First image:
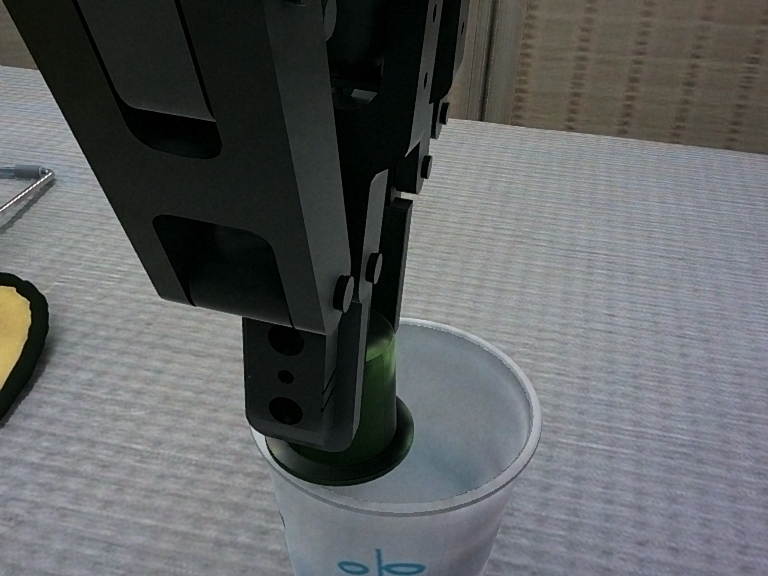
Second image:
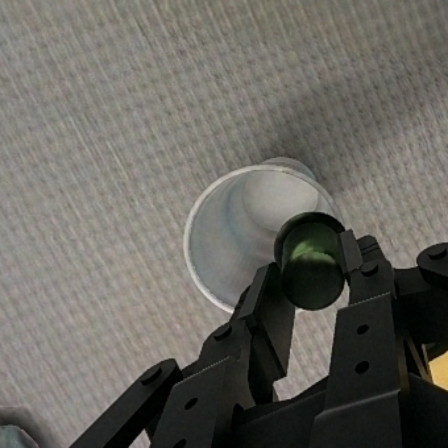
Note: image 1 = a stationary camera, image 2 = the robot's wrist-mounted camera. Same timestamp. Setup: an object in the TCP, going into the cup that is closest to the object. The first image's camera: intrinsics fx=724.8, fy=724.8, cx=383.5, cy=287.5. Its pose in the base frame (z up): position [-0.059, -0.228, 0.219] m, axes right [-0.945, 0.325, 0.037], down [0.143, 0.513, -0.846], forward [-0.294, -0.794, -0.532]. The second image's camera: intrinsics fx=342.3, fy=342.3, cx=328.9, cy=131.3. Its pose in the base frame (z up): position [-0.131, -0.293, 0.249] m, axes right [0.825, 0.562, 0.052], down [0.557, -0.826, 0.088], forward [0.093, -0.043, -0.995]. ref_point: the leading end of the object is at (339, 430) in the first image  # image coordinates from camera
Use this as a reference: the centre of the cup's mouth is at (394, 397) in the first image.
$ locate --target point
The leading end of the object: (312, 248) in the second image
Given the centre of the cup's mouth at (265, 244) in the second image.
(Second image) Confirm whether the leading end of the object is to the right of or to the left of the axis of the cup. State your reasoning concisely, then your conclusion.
Leading end at (312, 248), cup at (265, 244)
Gap along the axis ≈ 3.9 mm
Pushed straight in, it lands at (312, 244)
Its miss has a component of 46.4 px to the right
Scale that way ≈ 2.2 px/mm
Offset = 46.4 / 2.2 = 21.1 mm
=> Right
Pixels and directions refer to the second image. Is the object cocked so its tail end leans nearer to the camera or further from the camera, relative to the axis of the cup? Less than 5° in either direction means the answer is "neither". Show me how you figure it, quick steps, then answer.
If it were straight, the object would be seen about 24° from end-on
It's seen about 24° from end-on
Its tail end leans 24 - 24 = 0°
=> neither
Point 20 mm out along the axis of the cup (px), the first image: (398, 333)
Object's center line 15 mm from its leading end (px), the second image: (313, 264)
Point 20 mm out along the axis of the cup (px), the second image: (258, 265)
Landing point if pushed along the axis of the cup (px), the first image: (339, 443)
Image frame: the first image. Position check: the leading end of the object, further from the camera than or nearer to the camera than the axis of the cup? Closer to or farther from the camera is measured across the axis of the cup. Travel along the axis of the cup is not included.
Nearer
